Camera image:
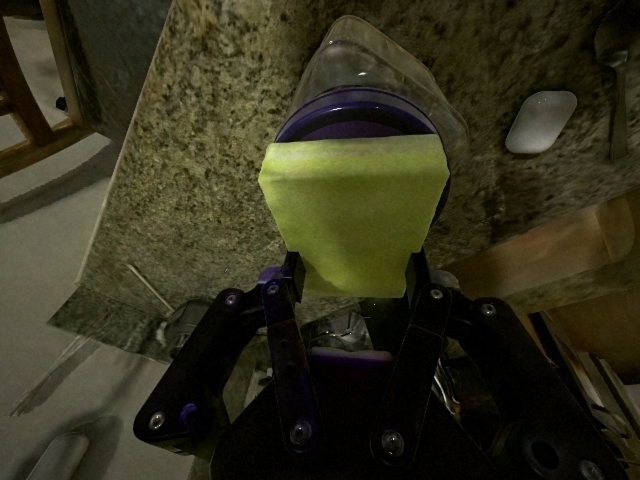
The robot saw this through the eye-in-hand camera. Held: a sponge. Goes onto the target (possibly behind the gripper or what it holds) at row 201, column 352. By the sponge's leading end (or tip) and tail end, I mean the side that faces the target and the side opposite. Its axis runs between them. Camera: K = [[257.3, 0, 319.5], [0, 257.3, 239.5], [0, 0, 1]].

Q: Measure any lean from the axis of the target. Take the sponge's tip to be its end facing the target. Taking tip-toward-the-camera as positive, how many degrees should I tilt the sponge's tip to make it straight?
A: -11 degrees
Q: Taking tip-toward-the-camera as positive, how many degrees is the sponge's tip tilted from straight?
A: 11 degrees
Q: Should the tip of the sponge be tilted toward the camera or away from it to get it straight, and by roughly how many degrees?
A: Away from the camera, 11°
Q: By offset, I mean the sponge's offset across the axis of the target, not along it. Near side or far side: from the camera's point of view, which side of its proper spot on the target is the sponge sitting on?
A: Far side
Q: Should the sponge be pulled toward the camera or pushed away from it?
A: pulled
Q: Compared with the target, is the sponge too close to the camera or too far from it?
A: Too far
